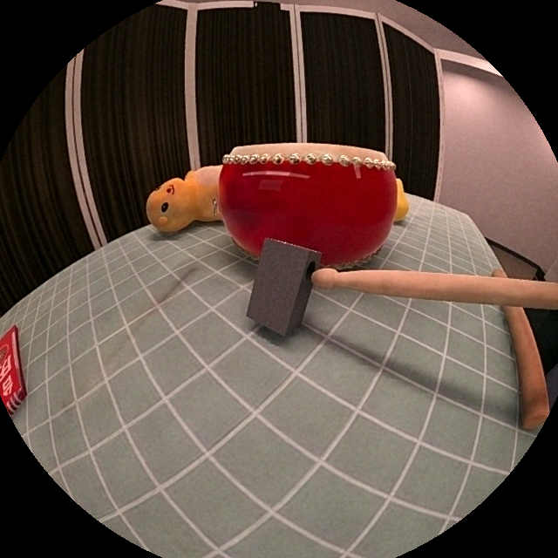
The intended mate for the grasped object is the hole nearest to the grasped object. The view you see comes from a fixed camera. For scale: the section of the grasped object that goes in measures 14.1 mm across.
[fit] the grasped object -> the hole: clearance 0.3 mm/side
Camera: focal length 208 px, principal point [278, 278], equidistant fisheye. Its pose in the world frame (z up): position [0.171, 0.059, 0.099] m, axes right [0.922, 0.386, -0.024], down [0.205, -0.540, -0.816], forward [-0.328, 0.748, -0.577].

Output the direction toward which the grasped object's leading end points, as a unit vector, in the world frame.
[-0.94, 0.18, -0.28]
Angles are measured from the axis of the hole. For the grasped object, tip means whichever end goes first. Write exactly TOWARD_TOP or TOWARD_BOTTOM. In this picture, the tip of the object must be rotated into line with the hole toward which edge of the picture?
TOWARD_TOP
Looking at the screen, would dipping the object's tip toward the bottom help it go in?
No
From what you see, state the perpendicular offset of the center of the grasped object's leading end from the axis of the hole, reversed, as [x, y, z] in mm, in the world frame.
[0.1, 0.3, 4.9]
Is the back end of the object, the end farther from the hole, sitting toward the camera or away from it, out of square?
Toward the camera
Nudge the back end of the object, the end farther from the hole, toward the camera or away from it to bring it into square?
Away from it
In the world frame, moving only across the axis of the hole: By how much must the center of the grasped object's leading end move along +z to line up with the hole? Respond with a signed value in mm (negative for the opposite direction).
4.9
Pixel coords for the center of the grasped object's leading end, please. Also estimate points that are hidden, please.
[312, 277]
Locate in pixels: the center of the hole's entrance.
[310, 270]
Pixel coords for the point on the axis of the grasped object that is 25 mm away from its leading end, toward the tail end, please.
[346, 280]
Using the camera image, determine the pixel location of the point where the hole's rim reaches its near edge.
[307, 269]
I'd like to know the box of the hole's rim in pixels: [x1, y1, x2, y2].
[305, 260, 315, 280]
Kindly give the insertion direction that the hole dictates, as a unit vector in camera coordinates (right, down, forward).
[-0.82, -0.31, 0.47]
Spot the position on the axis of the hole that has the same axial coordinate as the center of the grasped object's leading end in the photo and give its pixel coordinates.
[313, 271]
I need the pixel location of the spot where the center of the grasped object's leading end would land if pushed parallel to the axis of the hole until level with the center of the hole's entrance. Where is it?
[310, 276]
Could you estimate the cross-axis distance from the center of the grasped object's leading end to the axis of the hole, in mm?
4.9
